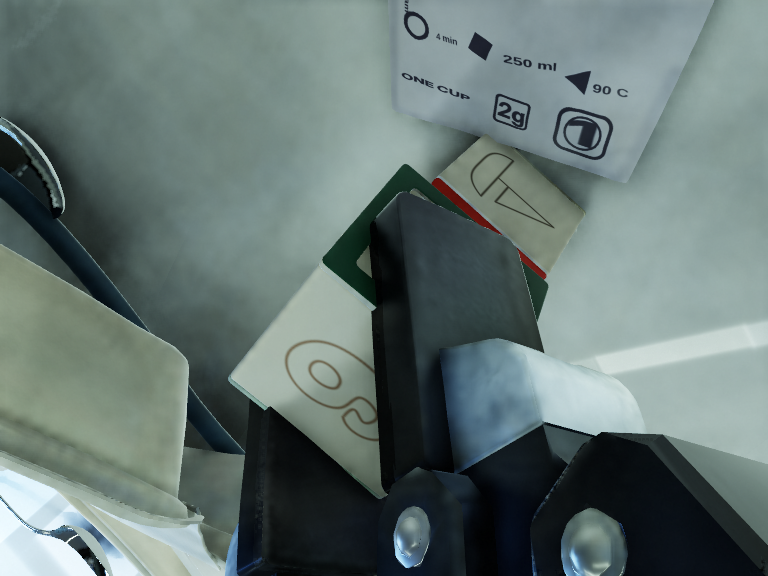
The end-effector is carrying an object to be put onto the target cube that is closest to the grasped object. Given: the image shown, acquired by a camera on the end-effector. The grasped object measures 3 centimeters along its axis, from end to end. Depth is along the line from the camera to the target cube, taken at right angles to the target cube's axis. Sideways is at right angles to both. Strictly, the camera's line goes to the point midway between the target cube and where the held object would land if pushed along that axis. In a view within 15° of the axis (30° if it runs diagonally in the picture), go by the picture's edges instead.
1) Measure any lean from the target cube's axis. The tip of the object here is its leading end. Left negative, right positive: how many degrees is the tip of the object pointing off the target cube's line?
-6°

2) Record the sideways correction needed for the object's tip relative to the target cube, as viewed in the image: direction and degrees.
Right, 6°

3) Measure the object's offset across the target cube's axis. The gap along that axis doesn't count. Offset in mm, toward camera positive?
14.6 mm
